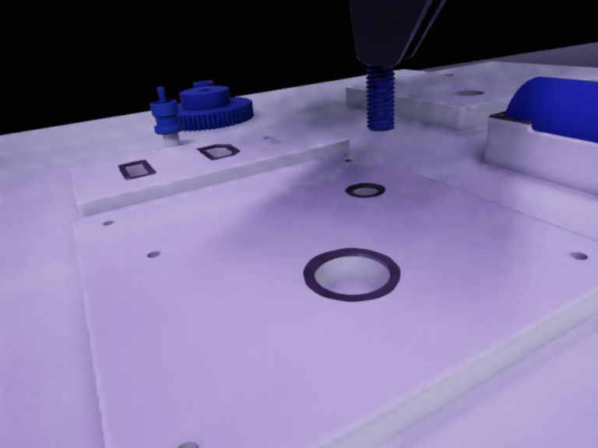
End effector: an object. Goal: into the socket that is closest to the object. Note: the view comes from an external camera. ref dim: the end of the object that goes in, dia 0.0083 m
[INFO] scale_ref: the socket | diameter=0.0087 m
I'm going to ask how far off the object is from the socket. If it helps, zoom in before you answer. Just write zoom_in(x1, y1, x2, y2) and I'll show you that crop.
zoom_in(240, 30, 460, 250)
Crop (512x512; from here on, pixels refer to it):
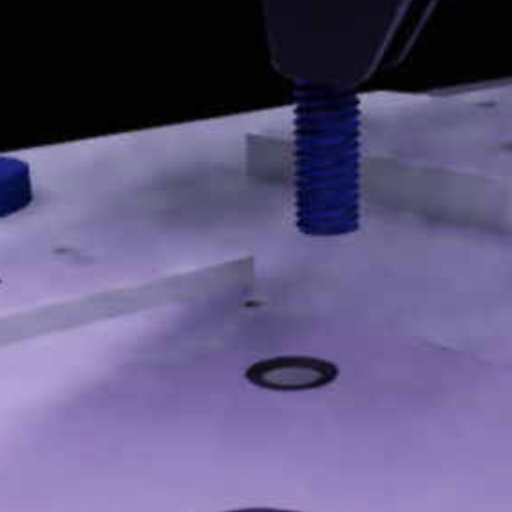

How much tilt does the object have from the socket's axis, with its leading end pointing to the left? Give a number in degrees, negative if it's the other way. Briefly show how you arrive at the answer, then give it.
Leading end at (327, 227)
10 mm back along its center line: (326, 149)
If it were straight, that would be at (327, 149)
The difference has a component of 1.1 px to the left
At about 8.01 px/mm, that's 1.1 / 8.01 = 0.1 mm
Its upper end leans asin(0.1 / 10) = 1° that way, so its leading end points to the right
=> -1

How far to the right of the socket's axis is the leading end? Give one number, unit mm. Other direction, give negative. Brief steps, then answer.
Leading end at (327, 227), socket at (291, 373)
Gap along the axis ≈ 20.3 mm
Pushed straight in, it lands at (325, 371)
Its miss has a component of 34.1 px to the right
Scale that way ≈ 7.19 px/mm
Offset = 34.1 / 7.19 = 4.7 mm
=> 4.7

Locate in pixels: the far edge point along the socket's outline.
(292, 361)

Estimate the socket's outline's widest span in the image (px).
63 px

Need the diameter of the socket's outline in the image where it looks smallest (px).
24 px

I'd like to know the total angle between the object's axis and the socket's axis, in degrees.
1°

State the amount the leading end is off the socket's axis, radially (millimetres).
4.8 mm
